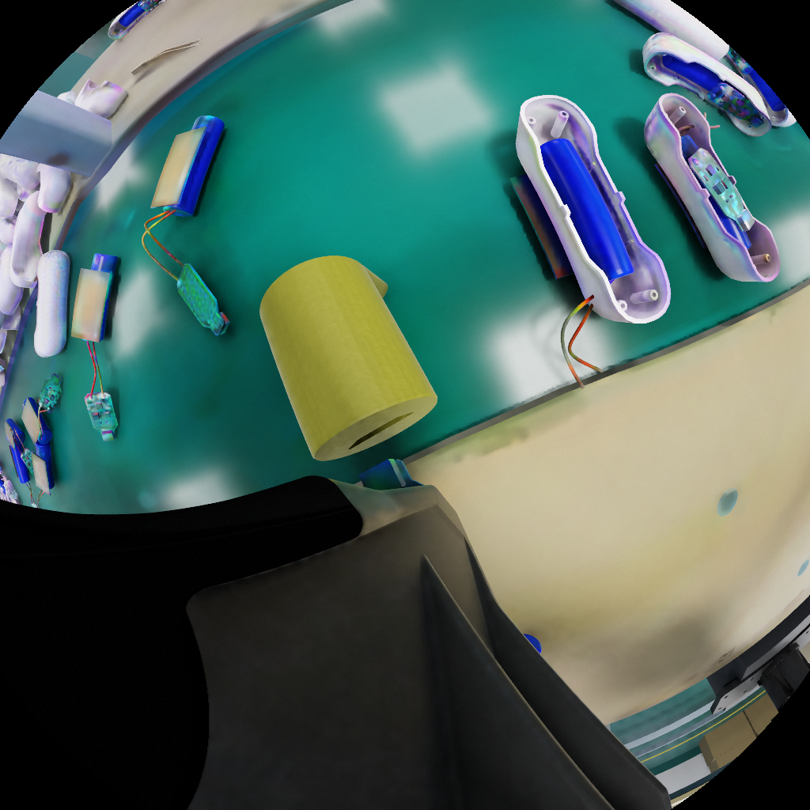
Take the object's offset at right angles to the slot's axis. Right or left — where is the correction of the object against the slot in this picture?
Right
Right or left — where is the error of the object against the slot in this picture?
Left
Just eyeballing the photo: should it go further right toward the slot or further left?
It should go further right.
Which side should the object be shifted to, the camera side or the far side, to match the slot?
The far side, 6.8 mm.
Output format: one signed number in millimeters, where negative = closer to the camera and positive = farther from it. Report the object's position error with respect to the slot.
-6.8
